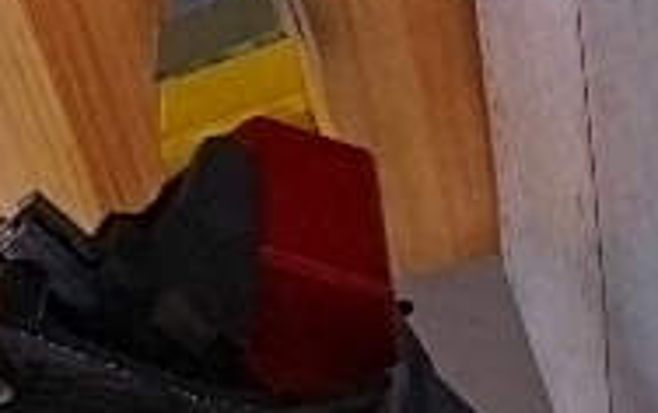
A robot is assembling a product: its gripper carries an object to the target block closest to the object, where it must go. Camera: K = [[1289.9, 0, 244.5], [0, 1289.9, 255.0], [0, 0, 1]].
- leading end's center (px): [276, 216]
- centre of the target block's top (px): [258, 186]
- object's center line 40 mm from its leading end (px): [277, 360]
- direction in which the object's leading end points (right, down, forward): [0.01, -0.57, 0.82]
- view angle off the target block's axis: 31°
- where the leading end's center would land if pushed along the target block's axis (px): [271, 167]
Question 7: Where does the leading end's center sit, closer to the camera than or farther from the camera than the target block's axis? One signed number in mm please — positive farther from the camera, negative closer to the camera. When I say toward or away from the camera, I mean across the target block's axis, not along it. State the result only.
-4
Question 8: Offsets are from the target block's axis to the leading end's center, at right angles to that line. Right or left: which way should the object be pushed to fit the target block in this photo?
It should be pushed to the left.
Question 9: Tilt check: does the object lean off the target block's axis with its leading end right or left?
right
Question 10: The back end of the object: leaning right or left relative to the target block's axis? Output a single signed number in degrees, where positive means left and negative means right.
3
